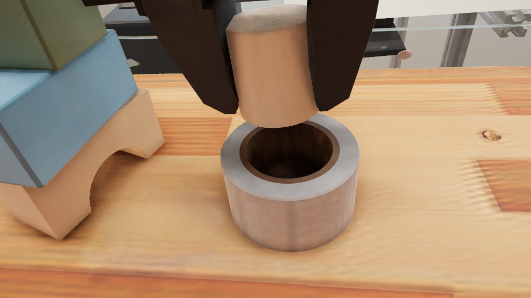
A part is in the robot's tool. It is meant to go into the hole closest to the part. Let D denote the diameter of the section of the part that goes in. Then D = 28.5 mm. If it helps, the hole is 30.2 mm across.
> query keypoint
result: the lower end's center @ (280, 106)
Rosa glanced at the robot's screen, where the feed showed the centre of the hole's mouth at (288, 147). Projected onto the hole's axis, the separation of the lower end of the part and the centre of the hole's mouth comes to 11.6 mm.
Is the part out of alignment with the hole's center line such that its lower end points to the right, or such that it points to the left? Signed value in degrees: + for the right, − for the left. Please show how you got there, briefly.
Lower end at (280, 106)
30 mm back along its center line: (268, 18)
If it were straight, that would be at (275, 21)
The difference has a component of 6.7 px to the left
At about 3.38 px/mm, that's 6.7 / 3.38 = 2.0 mm
Its rear end leans asin(2.0 / 30) = 4° that way, so its lower end points to the right
=> 4
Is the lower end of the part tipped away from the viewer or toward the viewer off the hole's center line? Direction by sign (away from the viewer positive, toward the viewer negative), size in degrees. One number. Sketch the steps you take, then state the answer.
If it were straight, the part would be seen about 56° from end-on
It's seen about 62° from end-on
Its rear end leans 62 - 56 = 6° away from the viewer, so its lower end points toward the viewer
=> -6
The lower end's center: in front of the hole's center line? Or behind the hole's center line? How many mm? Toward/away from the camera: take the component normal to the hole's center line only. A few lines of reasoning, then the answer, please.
Lower end at (280, 106), hole at (288, 147)
Gap along the axis ≈ 11.6 mm
Pushed straight in, it lands at (282, 133)
Its miss has a component of 14.8 px away from the viewer
Scale that way ≈ 1.76 px/mm
Offset = 14.8 / 1.76 = 8.4 mm
=> Behind, 8.4 mm
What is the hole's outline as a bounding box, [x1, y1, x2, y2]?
[245, 122, 332, 178]
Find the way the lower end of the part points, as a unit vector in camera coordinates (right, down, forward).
[0.14, 0.81, 0.56]
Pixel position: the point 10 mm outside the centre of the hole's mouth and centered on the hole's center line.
(287, 124)
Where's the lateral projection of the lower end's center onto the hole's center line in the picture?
(287, 120)
